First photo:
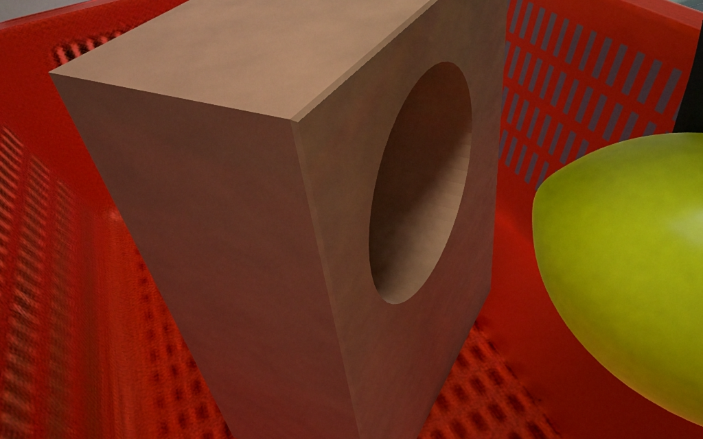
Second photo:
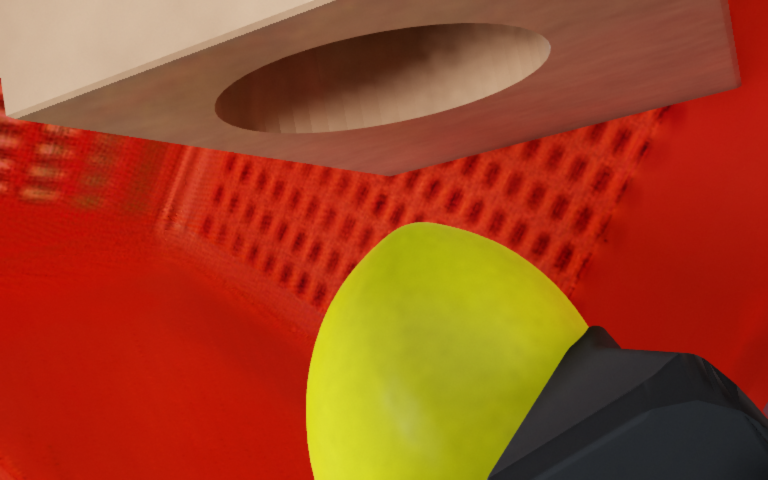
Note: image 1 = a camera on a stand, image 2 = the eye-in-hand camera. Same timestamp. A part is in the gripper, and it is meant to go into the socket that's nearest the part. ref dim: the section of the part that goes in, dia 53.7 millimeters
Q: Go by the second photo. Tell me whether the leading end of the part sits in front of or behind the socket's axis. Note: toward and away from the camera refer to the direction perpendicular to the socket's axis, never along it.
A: in front
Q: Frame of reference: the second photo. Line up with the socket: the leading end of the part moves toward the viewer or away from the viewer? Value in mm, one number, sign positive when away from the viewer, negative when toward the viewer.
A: 5.0
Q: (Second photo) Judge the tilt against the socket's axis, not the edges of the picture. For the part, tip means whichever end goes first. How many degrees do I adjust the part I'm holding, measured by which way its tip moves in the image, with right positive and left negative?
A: 4°
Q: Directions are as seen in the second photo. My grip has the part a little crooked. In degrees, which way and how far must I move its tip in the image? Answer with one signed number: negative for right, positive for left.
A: -4°
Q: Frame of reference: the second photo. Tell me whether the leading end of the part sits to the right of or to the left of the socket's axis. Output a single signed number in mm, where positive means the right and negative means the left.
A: 0.3
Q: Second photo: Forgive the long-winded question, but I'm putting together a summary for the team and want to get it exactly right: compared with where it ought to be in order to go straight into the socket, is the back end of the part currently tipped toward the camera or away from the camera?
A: Away
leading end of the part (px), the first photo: [537, 189]
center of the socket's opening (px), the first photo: [428, 187]
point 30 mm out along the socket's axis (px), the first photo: [558, 217]
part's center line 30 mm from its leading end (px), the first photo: [676, 259]
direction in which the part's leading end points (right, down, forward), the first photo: [-0.83, -0.48, 0.27]
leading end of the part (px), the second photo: [409, 224]
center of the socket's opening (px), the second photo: [383, 87]
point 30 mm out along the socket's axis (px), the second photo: [414, 258]
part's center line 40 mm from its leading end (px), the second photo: [467, 440]
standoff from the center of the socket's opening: 24.7 mm
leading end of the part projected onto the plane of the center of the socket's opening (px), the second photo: [383, 79]
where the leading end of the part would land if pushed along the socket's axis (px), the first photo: [431, 166]
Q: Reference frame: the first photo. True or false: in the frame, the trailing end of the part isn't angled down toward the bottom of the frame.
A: False
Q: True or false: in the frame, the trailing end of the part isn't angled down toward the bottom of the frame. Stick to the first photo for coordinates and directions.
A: False
